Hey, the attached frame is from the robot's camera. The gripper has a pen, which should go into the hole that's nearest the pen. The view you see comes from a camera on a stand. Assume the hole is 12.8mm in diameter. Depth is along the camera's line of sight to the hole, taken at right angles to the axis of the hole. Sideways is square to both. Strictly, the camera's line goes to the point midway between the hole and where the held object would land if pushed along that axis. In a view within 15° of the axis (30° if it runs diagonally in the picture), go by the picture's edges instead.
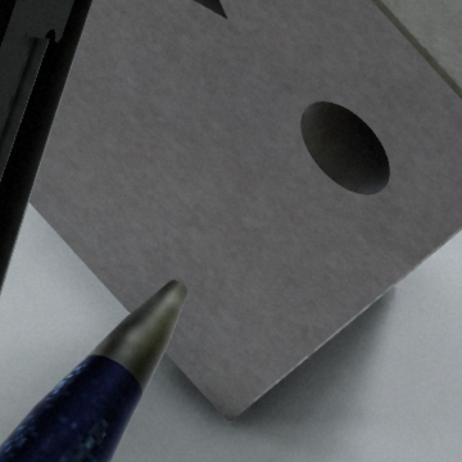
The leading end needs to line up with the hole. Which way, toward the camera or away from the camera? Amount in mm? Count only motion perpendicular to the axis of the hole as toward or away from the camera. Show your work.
Leading end at (178, 287), hole at (345, 148)
Gap along the axis ≈ 34.3 mm
Pushed straight in, it lands at (367, 115)
Its miss has a component of 38.9 px toward the camera
Scale that way ≈ 5.06 px/mm
Offset = 38.9 / 5.06 = 7.7 mm
Final answer: Away, 7.7 mm
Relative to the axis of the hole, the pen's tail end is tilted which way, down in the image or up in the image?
Down
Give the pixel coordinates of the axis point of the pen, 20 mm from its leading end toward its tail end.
(84, 418)
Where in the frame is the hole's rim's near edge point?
(369, 126)
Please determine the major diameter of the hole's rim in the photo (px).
112 px
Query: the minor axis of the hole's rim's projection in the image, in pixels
64 px
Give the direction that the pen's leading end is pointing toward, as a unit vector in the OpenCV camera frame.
[0.49, -0.69, 0.54]
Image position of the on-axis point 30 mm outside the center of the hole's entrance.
(181, 297)
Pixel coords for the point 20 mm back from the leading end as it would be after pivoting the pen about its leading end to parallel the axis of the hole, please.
(61, 394)
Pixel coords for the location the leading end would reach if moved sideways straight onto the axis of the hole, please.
(157, 319)
